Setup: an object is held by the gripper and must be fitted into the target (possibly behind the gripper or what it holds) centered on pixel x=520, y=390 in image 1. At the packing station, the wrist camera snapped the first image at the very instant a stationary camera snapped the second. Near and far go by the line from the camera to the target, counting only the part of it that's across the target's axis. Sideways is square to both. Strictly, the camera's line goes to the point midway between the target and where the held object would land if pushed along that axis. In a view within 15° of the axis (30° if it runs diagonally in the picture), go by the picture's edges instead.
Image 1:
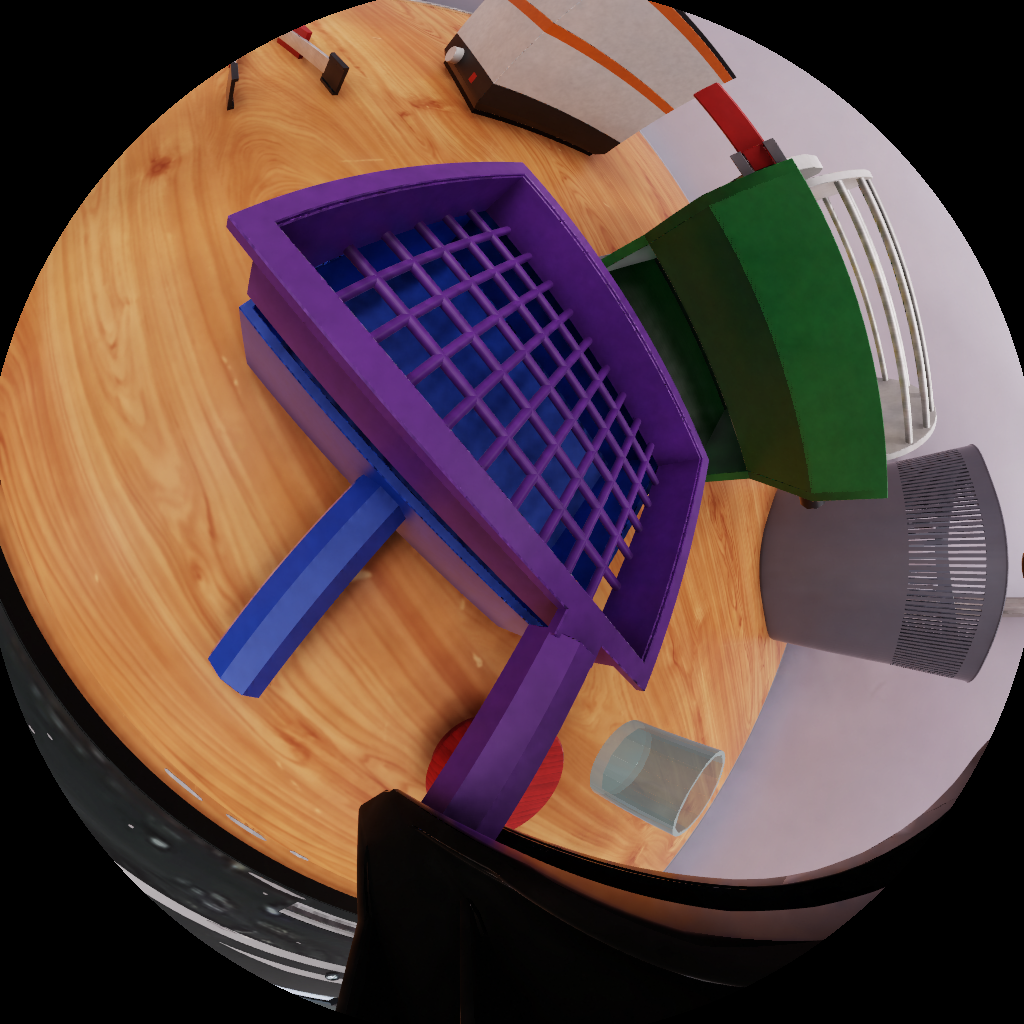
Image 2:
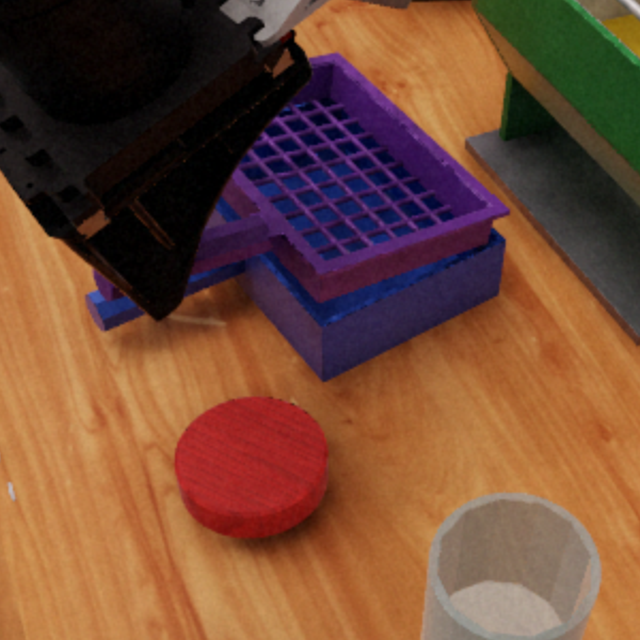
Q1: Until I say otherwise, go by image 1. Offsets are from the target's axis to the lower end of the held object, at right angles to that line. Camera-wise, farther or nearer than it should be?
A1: Nearer

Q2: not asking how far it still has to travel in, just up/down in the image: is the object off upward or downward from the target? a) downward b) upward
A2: a

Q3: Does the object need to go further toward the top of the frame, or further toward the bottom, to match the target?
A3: Further toward the top

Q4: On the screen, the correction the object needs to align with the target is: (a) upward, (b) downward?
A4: (a) upward

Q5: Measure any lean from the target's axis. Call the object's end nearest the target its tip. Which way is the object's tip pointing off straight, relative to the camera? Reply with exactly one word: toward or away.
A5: toward
